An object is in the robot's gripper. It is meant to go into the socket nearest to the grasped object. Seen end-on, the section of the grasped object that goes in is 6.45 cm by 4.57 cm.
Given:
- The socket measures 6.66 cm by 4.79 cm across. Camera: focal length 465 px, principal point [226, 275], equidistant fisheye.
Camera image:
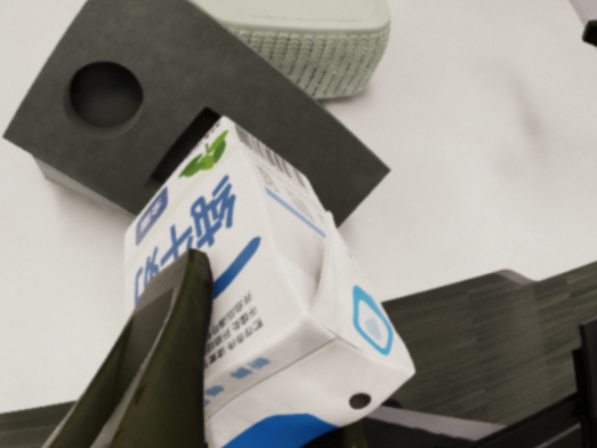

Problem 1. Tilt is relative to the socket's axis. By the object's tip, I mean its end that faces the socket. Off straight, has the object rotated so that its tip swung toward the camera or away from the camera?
Toward the camera
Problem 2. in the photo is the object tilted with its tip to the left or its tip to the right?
right
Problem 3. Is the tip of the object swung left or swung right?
It's swung right.
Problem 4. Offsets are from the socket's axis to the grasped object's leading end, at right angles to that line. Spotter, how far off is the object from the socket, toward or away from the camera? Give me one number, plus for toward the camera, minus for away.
+26 mm
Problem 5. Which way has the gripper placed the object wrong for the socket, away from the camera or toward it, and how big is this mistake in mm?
Toward the camera, 26 mm.
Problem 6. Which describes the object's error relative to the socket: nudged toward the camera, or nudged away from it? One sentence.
It's nudged toward the camera.
